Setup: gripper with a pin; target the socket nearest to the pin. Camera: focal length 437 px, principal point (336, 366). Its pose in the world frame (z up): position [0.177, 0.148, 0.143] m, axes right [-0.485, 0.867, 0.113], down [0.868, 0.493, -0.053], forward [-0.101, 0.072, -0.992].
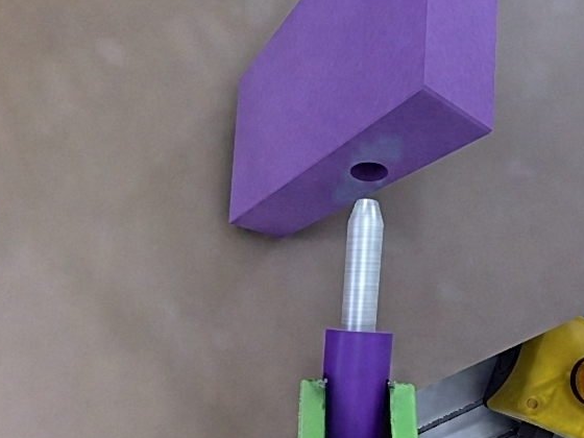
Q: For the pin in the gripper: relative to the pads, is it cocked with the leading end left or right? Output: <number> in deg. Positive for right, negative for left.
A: 0
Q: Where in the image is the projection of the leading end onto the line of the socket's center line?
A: (367, 205)
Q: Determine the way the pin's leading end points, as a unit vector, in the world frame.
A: [-0.88, -0.44, 0.17]
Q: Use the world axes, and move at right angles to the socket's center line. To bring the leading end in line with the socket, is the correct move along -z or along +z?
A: -z
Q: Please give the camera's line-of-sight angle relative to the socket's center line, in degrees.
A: 63°
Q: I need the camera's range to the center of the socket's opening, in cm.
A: 13.8 cm
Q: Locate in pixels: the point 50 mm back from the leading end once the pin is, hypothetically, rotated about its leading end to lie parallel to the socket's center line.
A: (357, 379)
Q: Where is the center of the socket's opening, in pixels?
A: (369, 172)
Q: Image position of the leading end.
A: (367, 201)
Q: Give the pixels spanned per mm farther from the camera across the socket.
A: 1.8
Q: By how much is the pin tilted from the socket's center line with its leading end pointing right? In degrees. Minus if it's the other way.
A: 1
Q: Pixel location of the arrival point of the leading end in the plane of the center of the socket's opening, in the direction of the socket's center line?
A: (369, 167)
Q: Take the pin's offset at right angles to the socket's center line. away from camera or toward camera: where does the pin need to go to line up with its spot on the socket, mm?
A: away from camera, 2.5 mm
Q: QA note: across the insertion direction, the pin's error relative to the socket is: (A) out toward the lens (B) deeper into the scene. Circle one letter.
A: A
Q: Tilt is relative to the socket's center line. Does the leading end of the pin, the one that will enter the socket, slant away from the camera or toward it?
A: toward
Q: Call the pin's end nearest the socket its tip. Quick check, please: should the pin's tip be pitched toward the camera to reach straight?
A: No
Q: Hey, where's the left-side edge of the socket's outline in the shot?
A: (349, 171)
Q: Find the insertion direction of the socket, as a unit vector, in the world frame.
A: [-0.90, -0.44, 0.00]
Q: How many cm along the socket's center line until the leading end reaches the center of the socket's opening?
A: 0.97 cm
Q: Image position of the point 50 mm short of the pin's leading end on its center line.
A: (354, 377)
